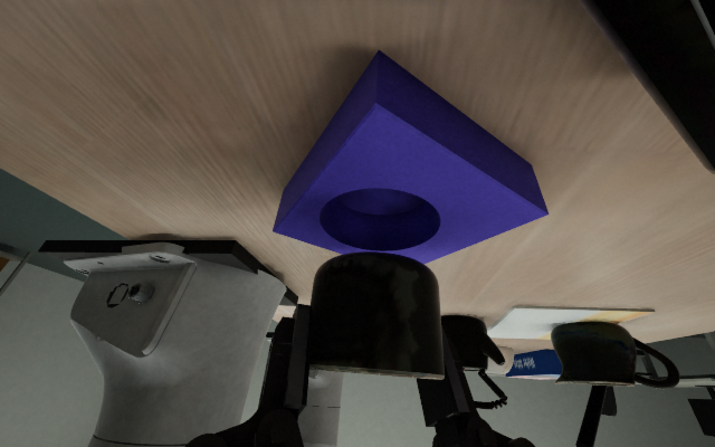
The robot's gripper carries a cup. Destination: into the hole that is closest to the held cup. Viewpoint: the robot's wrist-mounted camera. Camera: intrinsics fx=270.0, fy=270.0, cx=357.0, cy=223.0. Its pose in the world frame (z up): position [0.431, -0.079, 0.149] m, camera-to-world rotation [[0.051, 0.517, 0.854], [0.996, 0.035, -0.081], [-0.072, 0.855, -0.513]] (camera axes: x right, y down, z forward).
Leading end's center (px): [376, 270]
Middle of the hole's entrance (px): [378, 225]
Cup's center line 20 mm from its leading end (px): [374, 313]
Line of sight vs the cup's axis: 71°
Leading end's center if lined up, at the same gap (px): [377, 267]
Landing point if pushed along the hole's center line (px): [377, 229]

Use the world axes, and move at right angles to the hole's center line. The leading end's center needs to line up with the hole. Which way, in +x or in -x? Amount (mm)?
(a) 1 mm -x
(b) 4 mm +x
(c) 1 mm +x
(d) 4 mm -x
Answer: d

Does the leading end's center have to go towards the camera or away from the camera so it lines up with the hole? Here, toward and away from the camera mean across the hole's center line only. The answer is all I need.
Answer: Towards

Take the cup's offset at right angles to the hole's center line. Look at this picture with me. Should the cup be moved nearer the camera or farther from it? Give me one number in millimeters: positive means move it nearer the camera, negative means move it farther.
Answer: +4 mm

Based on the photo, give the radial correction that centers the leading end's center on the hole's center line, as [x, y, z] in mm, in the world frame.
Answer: [-4.3, 0.6, 0.0]

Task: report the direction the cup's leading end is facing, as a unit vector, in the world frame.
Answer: [-0.03, 0.00, -1.00]

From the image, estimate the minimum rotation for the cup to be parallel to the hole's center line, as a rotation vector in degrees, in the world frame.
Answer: [0, -2, 0]

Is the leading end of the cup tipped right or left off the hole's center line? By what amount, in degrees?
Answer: 0°
